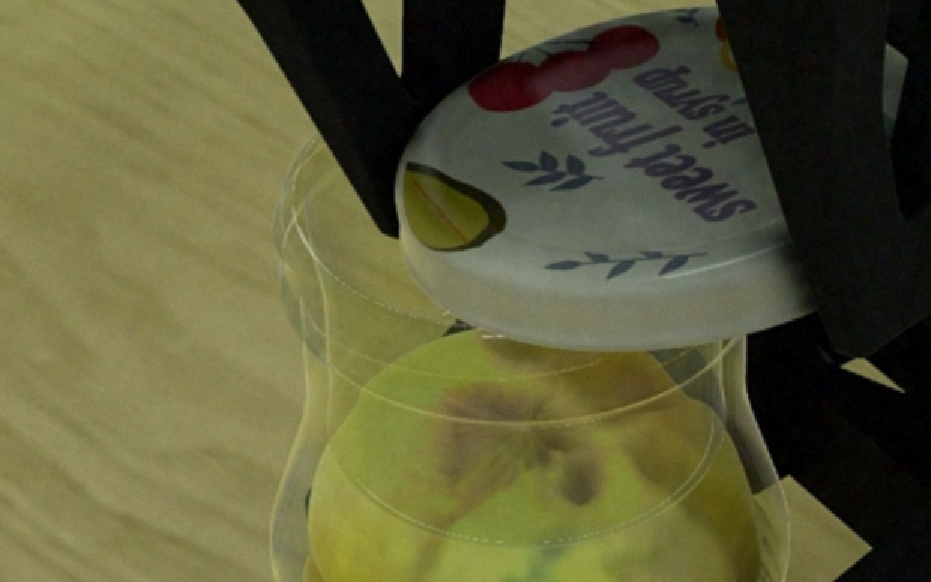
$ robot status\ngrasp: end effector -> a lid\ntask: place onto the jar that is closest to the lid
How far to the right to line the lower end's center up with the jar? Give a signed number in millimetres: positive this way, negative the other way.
-16.7

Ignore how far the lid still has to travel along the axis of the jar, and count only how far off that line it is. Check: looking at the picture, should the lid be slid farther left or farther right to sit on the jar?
Farther left

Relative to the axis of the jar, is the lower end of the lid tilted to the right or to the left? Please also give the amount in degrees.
8° right

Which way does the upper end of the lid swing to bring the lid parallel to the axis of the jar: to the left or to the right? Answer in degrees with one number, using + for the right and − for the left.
8

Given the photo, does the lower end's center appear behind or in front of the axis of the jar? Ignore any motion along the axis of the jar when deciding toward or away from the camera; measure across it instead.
in front

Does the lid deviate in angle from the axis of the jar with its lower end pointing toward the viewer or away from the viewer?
toward

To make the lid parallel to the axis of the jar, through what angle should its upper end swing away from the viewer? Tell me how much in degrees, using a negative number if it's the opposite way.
-6
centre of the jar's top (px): (520,188)
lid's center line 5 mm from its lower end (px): (666,163)
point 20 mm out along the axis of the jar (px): (516,41)
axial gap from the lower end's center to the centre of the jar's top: 8.2 mm
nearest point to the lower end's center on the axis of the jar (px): (518,128)
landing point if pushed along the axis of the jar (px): (672,263)
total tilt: 10°
